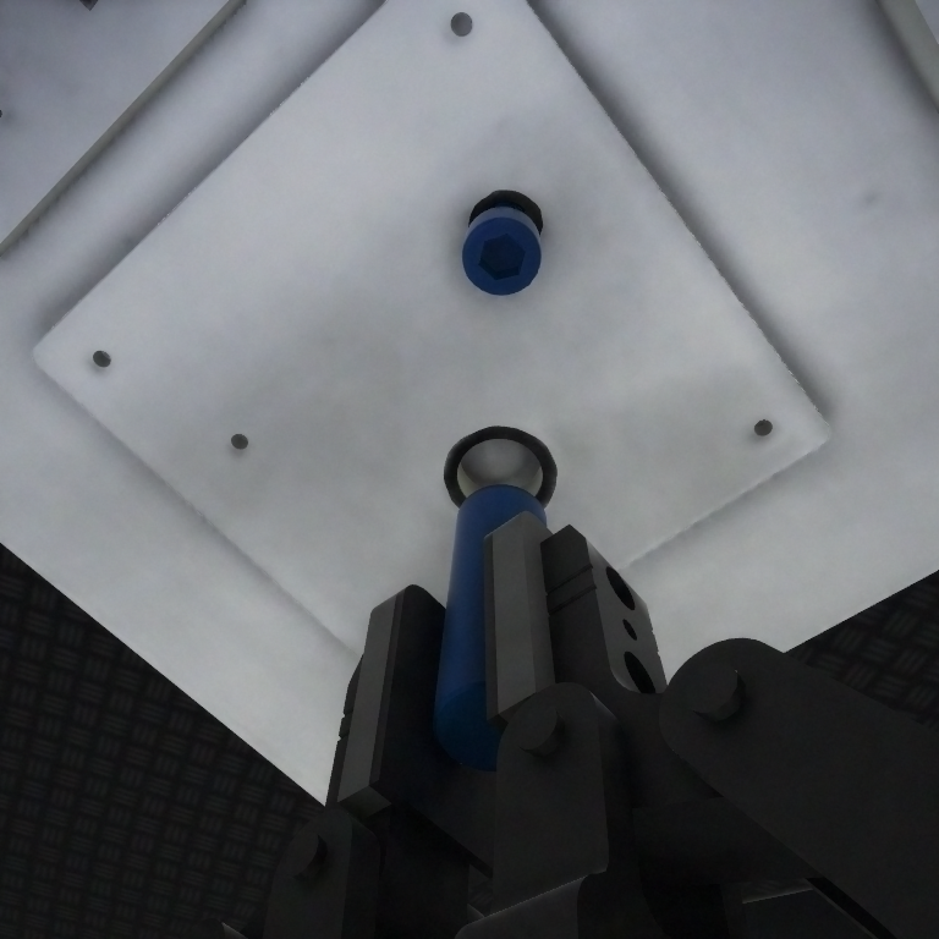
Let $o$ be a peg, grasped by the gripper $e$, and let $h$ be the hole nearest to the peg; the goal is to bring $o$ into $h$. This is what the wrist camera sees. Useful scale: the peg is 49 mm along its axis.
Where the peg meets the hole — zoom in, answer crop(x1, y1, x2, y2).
crop(350, 350, 610, 610)
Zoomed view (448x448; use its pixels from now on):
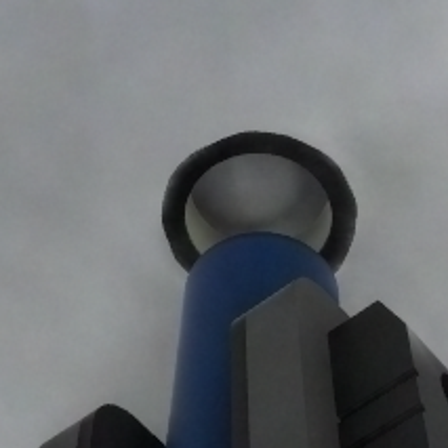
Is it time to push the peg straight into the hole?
No. Move the peg 0.7 mm left and 4.9 mm away from the camera. Then guide it straight in.
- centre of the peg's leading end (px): (261, 296)
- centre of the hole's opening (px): (258, 219)
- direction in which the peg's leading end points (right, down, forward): [0.05, -0.48, 0.87]
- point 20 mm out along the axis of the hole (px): (254, 311)
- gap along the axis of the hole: 24.9 mm
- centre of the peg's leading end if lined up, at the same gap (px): (253, 337)
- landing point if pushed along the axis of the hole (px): (265, 181)
